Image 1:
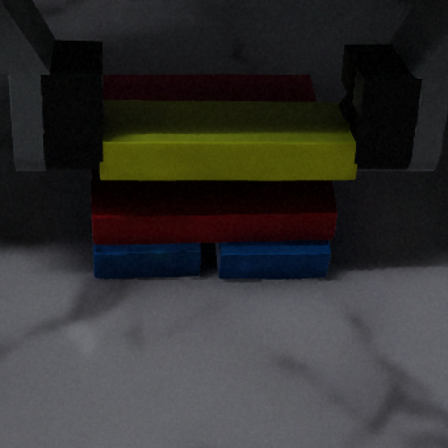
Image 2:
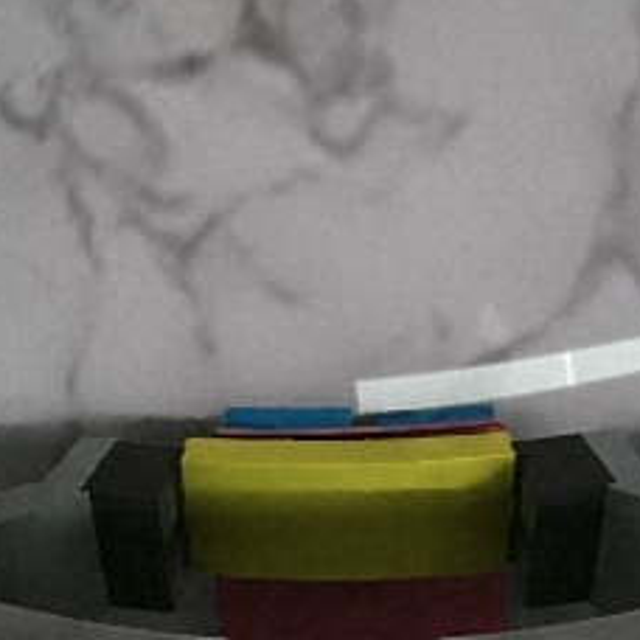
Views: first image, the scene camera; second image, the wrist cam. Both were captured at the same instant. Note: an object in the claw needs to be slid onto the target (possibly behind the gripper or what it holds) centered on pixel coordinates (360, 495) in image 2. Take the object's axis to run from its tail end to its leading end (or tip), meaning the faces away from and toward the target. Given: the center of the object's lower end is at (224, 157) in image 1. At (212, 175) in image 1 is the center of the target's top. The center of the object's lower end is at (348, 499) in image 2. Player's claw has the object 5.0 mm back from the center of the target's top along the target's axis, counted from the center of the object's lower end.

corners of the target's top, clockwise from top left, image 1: (89, 139), (324, 136), (340, 213), (90, 218)
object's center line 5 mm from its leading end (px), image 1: (225, 130)
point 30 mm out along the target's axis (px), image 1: (223, 38)
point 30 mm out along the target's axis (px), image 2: (366, 553)
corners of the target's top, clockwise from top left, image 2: (209, 431), (507, 420), (511, 545), (214, 556)
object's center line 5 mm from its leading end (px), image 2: (348, 518)
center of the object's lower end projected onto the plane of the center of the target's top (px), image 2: (348, 492)
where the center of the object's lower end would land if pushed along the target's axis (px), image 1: (222, 178)

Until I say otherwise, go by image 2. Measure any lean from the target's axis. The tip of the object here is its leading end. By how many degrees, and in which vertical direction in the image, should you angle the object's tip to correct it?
20° down

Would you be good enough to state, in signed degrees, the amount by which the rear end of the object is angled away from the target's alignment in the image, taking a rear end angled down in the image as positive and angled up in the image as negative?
+20°

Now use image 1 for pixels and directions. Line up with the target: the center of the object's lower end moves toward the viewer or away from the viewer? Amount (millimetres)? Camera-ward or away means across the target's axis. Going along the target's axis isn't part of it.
0.4 mm away

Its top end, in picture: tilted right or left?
left
